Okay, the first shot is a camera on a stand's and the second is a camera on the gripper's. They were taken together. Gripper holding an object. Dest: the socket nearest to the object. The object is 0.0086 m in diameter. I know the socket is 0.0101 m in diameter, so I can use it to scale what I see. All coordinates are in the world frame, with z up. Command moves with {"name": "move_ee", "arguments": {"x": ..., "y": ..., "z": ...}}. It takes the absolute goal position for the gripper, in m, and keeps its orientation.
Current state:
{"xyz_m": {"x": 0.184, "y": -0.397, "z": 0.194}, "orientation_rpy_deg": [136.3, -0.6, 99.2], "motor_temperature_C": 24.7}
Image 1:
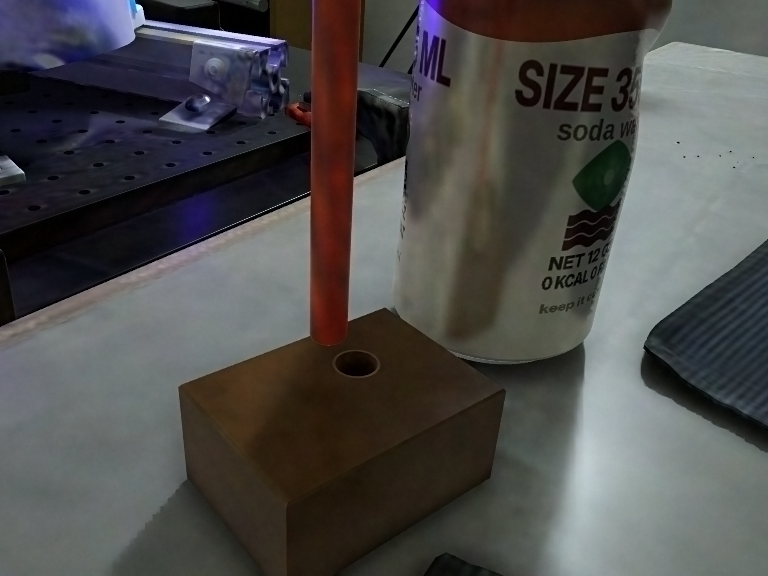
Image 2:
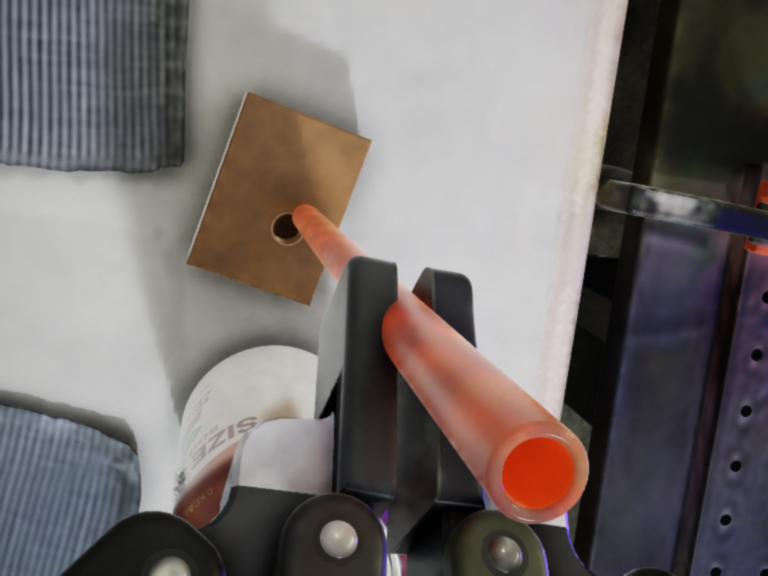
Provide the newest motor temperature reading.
24.7 C
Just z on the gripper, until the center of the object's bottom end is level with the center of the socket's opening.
{"name": "move_ee", "arguments": {"x": 0.184, "y": -0.397, "z": 0.185}}
